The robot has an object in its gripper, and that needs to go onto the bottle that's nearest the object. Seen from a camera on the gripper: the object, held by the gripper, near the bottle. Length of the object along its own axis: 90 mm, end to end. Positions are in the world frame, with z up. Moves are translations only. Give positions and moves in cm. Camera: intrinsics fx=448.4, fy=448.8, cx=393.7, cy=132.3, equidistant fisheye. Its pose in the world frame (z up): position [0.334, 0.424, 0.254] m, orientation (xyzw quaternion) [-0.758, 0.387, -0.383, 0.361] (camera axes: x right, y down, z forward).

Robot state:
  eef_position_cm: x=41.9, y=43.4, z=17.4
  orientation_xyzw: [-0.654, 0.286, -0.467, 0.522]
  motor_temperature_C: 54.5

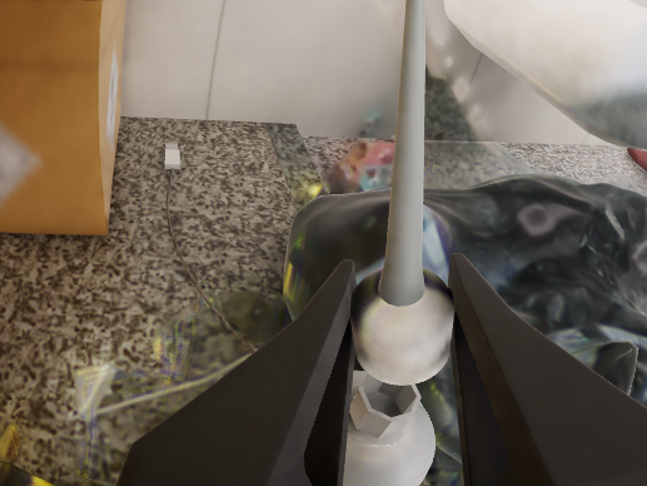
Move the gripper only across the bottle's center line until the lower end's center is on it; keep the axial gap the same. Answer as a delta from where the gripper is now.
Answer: x=0.2, y=-0.5, z=0.0
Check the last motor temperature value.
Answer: 54.5 C
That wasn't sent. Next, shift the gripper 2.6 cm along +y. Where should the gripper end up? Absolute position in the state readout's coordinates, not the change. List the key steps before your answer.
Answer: Now at x=41.9, y=43.4, z=17.4
Move by x=0.0, y=2.6, z=0.0
x: 41.9 + 0.0 = 41.9
y: 43.4 + 2.6 = 46.0
z: 17.4 + 0.0 = 17.4
So: x=41.9, y=46.0, z=17.4
